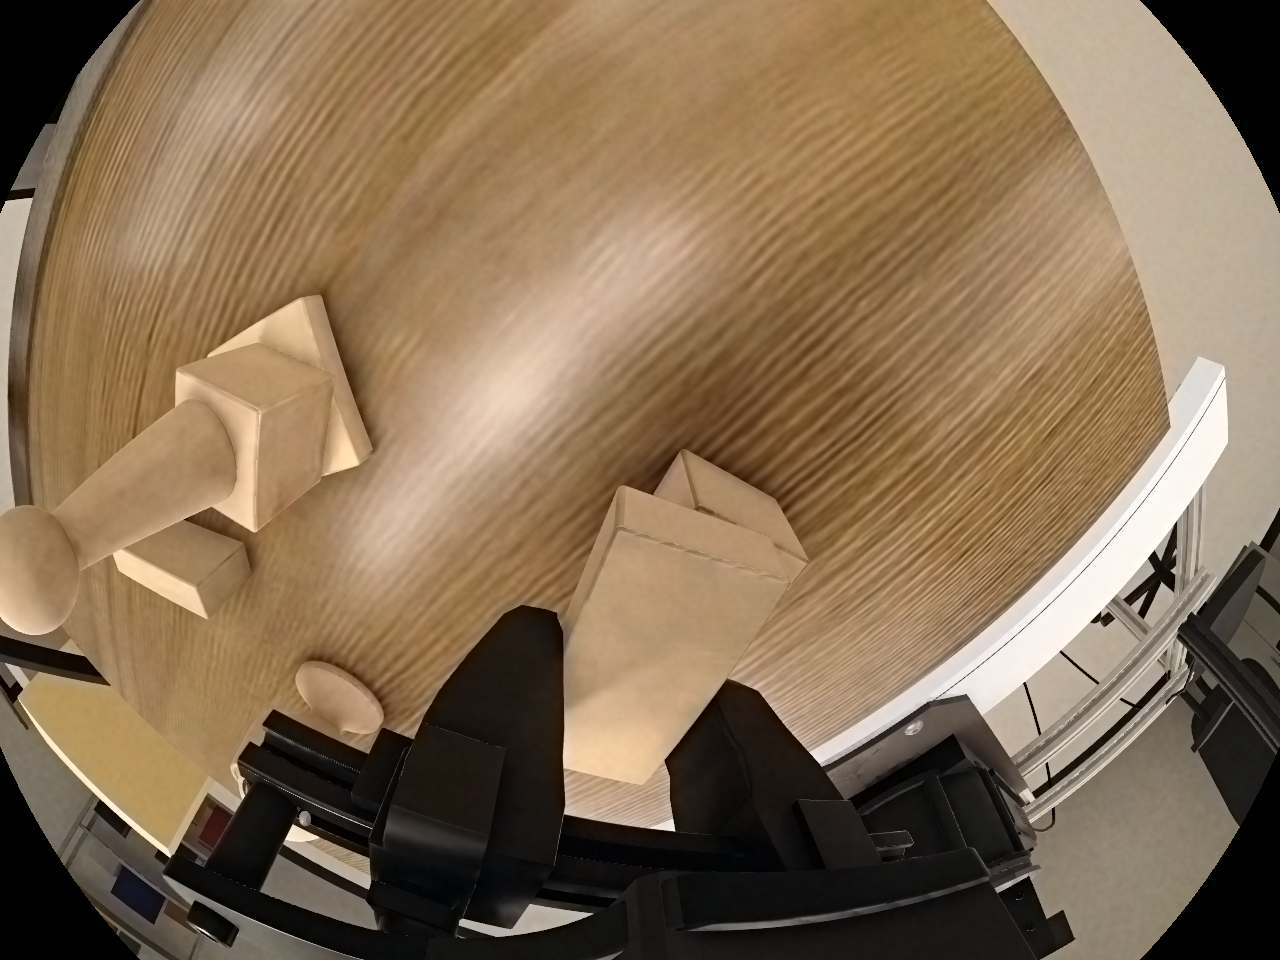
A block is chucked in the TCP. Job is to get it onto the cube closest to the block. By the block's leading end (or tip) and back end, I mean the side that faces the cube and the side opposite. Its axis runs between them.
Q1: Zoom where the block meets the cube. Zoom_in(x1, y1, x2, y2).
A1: zoom_in(380, 340, 880, 840)
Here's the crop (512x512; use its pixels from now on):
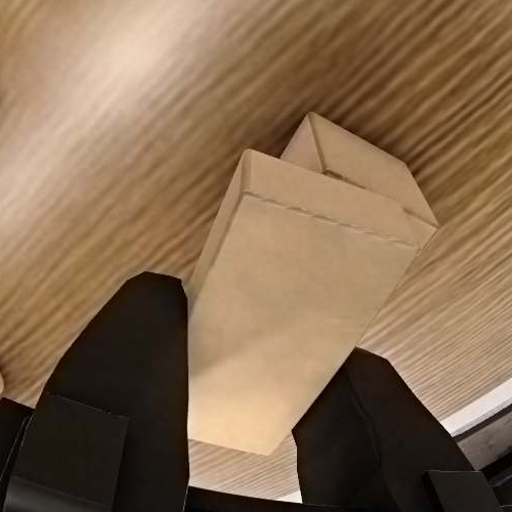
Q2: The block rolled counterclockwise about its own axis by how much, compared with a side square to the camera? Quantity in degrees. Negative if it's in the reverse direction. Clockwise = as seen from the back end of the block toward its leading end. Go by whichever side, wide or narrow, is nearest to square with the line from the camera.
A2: -22
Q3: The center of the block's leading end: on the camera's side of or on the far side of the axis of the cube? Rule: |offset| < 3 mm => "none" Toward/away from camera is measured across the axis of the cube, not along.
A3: none
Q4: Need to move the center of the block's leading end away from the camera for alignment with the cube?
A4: no
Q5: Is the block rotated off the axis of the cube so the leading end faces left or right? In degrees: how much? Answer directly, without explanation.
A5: left, 1°
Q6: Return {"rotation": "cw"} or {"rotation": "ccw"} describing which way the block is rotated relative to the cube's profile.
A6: {"rotation": "ccw"}
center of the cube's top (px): [346, 255]
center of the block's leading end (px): [259, 306]
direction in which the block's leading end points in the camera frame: [-0.02, -0.40, 0.92]
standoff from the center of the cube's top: 10.4 mm
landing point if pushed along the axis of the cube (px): [259, 272]
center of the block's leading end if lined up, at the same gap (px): [353, 288]
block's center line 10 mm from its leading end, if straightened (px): [259, 344]
